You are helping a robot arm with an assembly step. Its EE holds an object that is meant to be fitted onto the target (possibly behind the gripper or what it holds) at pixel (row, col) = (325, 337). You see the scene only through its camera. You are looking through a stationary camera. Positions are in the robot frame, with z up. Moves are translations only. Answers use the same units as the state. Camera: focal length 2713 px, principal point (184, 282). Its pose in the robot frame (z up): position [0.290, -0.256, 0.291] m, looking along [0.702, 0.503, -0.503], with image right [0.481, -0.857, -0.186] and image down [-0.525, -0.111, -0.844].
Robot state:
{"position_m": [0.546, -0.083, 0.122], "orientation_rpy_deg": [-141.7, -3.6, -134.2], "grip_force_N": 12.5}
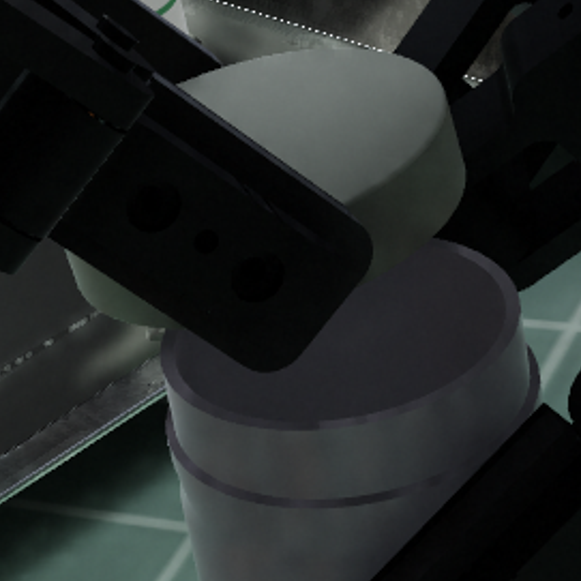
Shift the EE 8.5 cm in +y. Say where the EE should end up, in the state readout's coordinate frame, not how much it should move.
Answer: [0.546, 0.002, 0.122]

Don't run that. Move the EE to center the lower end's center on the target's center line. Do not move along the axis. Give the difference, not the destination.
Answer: [-0.015, -0.017, 0.000]
